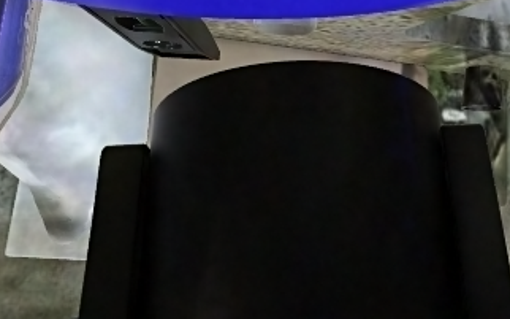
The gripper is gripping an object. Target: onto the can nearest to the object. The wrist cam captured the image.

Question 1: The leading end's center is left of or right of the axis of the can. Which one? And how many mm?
Right, 3.7 mm
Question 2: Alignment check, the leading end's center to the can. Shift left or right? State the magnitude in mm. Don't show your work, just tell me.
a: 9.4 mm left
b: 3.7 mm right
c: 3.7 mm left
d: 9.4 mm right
c
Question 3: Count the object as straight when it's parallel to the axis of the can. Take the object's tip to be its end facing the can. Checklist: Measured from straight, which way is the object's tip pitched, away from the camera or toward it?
The tip is pitched 16° away from the camera.
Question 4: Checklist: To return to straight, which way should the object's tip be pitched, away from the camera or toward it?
The tip should be pitched 16° toward the camera.
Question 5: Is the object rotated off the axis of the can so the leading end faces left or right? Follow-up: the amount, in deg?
Left, 5°
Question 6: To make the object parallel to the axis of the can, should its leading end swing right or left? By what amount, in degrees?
Right, 5°
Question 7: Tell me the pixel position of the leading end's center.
(298, 123)
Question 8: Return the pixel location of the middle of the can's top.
(284, 30)
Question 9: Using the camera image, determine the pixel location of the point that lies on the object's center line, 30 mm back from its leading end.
(302, 299)
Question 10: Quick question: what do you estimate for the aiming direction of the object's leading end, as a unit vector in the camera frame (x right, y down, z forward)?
[-0.06, -0.85, 0.52]
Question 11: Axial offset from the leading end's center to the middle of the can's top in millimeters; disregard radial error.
17.2 mm
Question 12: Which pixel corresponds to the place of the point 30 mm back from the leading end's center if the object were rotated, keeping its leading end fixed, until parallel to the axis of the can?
(286, 299)
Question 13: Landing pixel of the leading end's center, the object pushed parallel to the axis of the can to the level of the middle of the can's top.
(304, 31)
